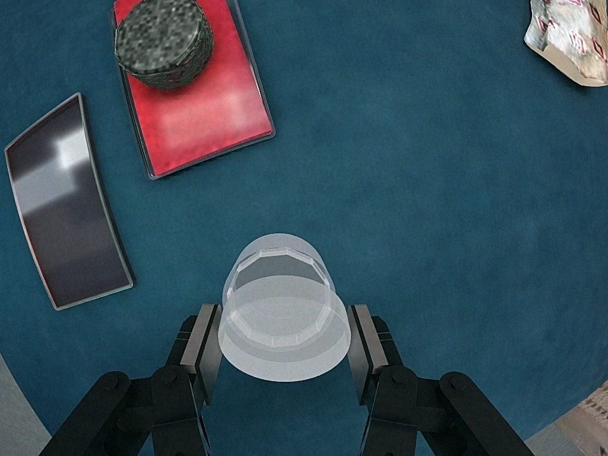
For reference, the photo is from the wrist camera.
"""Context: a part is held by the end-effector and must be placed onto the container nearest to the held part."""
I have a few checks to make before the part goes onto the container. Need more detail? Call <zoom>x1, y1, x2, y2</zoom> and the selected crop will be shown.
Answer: <zoom>170, 180, 390, 400</zoom>
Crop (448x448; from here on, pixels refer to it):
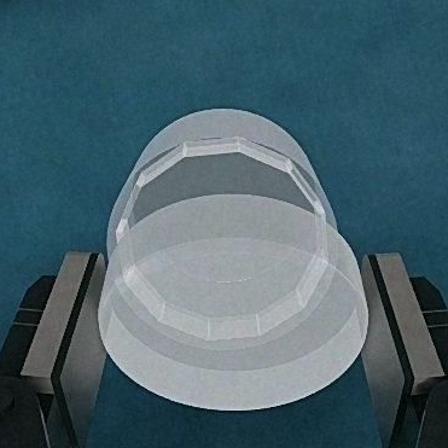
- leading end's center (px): (233, 295)
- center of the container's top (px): (222, 248)
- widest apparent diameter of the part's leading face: 254 px
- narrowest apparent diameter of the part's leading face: 176 px
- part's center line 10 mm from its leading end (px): (233, 330)
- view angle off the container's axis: 22.9°
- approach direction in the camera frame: [-0.07, -0.16, 0.99]
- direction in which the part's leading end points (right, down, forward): [-0.05, -0.47, 0.88]
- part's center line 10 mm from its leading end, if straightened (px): (233, 317)
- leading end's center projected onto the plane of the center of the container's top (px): (232, 277)
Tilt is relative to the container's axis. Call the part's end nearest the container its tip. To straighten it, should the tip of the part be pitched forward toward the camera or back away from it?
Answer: The tip should be pitched back away from the camera.
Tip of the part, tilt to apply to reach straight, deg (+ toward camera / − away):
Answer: -18.9°
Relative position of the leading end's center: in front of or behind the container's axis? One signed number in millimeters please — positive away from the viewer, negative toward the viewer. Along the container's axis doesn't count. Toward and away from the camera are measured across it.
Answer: 7
